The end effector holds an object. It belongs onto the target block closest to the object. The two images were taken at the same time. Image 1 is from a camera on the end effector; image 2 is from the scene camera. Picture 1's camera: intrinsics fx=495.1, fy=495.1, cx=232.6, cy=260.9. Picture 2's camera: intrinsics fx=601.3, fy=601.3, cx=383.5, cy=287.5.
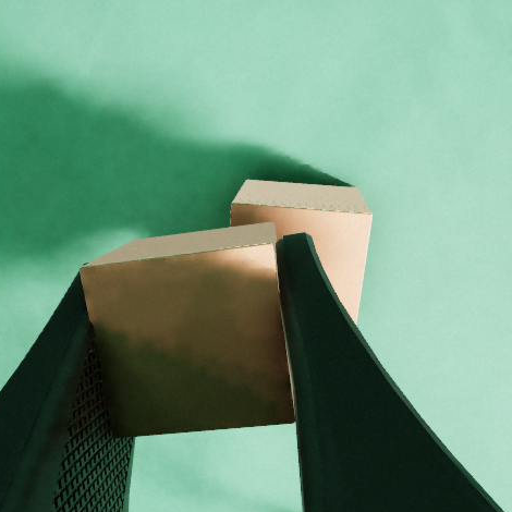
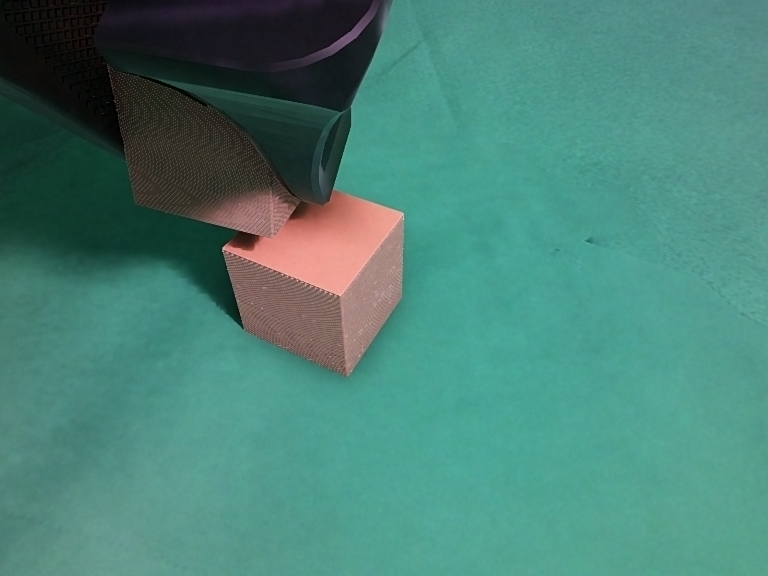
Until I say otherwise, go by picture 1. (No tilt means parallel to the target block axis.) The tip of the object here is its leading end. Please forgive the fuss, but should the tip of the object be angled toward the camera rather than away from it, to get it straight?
Yes
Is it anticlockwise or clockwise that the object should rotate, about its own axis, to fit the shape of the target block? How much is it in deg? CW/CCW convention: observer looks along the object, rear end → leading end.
clockwise, 12 degrees
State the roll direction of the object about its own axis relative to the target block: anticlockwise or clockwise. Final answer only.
anticlockwise
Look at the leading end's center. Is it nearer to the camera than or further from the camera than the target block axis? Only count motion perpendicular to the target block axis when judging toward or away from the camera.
further
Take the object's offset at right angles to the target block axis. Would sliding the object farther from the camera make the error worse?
Yes
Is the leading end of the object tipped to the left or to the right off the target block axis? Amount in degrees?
left, 1 degree
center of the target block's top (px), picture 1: [294, 271]
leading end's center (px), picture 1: [212, 297]
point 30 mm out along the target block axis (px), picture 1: [291, 333]
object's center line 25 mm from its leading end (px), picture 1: [192, 337]
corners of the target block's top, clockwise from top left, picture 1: [230, 202], [374, 213], [355, 337], [224, 323]
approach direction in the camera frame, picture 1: [0.13, -0.33, 0.93]
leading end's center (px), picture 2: [235, 187]
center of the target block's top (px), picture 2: [315, 229]
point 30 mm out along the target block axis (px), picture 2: [301, 111]
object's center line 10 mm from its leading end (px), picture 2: [232, 145]
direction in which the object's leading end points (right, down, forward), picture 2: [-0.10, 0.76, 0.65]
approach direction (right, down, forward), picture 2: [0.00, 0.68, 0.74]
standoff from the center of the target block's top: 9 mm
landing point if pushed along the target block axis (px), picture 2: [242, 218]
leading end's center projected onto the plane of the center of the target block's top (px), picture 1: [219, 282]
